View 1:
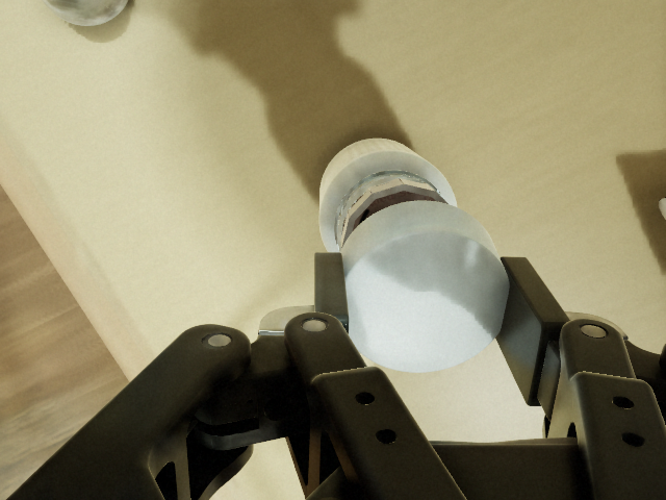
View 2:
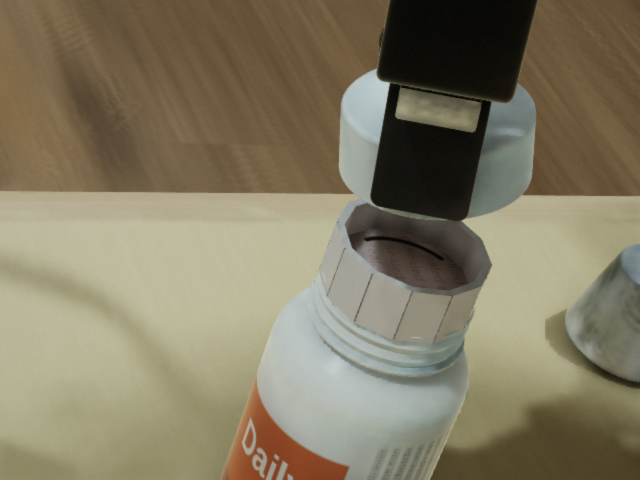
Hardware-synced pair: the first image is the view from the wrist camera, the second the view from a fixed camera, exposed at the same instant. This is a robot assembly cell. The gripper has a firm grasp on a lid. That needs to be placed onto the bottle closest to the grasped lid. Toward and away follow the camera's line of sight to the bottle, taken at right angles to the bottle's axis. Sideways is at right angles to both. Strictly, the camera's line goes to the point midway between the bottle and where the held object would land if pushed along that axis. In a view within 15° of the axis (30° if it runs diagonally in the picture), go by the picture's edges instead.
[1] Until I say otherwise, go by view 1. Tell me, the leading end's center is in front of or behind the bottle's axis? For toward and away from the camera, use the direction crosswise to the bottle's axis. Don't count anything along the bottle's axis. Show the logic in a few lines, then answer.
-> View 1: leading end at [416, 272], bottle at [404, 245]
View 2: leading end at [435, 168], bottle at [414, 243]
Let g be the gap along the axis, d the offset away from view 1's camera, and s the offset to the right in view 1
s ≈ -0.5 mm
In view 1 it looks 8.0 mm out along the axis: 0.28 g + 0.96 d = 8.0
In view 2 it looks 17.7 mm out along the axis: 0.83 g - 0.33 d - 0.44 s = 17.7
Solving: g = 21.8 mm, d = 2.0 mm
=> Behind

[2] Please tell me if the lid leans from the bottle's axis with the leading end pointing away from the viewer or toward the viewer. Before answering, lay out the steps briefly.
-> If it were straight, the lid would be seen about 19° from end-on
It's seen about 33° from end-on
Its tail end leans 33 - 19 = 14° away from the viewer, so its leading end points toward the viewer
=> Toward

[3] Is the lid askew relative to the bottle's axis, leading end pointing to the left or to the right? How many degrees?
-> Right, 8°
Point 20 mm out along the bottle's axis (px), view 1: [413, 263]
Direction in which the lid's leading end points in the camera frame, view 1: [-0.01, -0.50, 0.86]
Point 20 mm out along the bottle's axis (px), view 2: [441, 175]
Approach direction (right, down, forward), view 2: [-0.28, 0.78, 0.56]
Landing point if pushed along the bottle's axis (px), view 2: [406, 242]
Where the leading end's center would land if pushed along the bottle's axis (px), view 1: [405, 252]

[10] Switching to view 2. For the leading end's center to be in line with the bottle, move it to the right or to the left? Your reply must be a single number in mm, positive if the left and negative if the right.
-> -1.9
